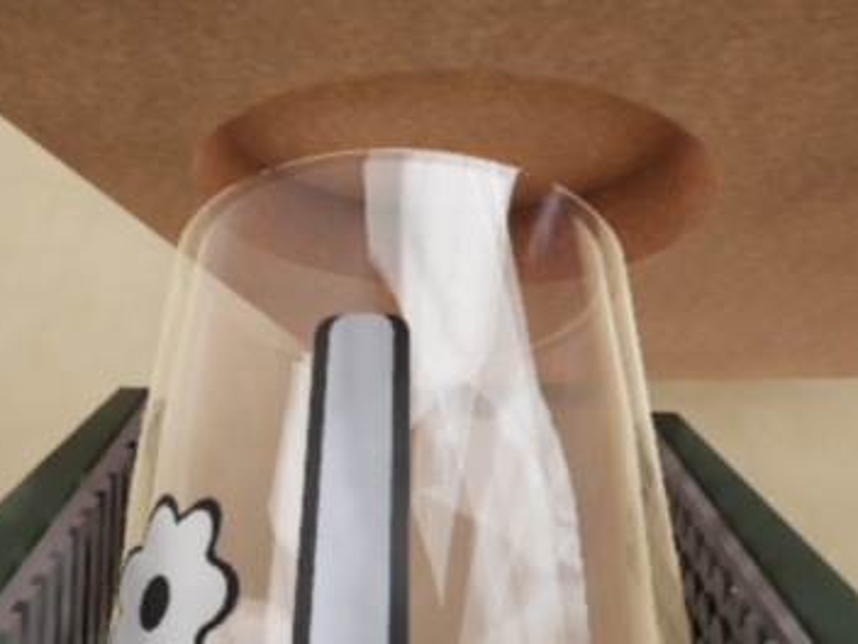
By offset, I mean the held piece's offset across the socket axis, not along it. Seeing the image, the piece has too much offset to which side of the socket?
The left
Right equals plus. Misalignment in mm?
-7.2 mm
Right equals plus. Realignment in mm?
7.2 mm
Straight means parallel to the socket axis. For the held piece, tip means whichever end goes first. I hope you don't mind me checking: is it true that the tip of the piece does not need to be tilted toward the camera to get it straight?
No
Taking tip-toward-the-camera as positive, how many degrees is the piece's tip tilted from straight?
-10 degrees
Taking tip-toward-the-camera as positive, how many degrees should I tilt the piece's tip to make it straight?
10 degrees
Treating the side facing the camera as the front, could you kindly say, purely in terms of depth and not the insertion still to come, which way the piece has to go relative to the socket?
Toward the front
